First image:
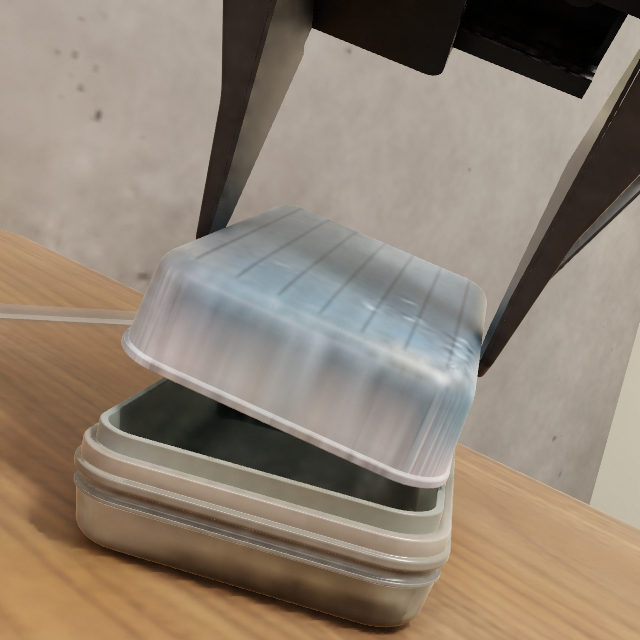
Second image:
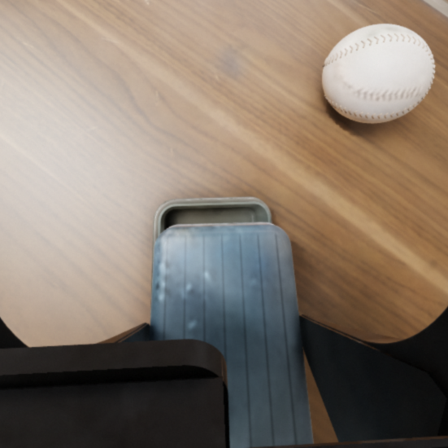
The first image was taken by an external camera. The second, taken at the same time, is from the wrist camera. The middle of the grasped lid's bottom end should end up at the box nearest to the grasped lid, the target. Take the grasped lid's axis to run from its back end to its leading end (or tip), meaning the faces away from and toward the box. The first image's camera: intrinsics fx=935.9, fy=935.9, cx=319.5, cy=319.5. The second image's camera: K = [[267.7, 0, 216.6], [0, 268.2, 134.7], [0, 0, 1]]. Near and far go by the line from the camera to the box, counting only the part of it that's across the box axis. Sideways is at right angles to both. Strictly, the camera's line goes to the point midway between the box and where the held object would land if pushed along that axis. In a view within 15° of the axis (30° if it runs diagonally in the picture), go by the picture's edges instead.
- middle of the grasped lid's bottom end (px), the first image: (323, 353)
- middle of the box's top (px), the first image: (307, 408)
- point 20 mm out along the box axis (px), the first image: (325, 333)
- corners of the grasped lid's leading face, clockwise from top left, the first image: (101, 349), (251, 261), (468, 356), (442, 504)
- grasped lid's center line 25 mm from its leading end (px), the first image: (358, 269)
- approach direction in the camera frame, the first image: [-0.23, 0.96, 0.16]
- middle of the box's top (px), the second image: (218, 301)
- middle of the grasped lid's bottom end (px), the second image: (224, 338)
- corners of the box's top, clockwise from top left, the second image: (157, 203), (269, 200), (285, 409), (152, 431)
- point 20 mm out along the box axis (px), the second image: (224, 313)
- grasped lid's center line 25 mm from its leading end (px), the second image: (226, 358)
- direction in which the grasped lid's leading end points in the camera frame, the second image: [0.00, 0.35, 0.94]
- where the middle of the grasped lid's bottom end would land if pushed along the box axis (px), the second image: (220, 328)
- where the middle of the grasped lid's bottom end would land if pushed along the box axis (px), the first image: (313, 395)
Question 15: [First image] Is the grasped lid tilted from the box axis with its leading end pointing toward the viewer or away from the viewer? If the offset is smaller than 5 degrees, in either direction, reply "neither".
away
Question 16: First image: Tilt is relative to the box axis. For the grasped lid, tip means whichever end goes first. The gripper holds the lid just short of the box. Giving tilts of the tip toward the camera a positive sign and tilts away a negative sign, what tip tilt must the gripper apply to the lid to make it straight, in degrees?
+7°
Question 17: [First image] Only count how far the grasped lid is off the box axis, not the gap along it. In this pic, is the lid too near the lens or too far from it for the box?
Too far
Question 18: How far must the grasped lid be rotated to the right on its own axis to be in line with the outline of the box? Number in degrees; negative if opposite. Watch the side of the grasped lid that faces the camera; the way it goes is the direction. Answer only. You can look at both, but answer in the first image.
1
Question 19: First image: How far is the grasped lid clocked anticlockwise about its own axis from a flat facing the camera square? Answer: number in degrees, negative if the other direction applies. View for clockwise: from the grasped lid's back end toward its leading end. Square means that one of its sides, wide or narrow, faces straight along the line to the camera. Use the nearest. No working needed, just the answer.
-5
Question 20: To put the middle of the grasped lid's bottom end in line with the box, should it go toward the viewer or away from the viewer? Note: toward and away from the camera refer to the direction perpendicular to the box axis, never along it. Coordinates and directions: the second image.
toward
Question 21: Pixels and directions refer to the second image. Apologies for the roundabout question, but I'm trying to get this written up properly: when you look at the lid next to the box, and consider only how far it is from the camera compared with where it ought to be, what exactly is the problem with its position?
It's too far from the camera
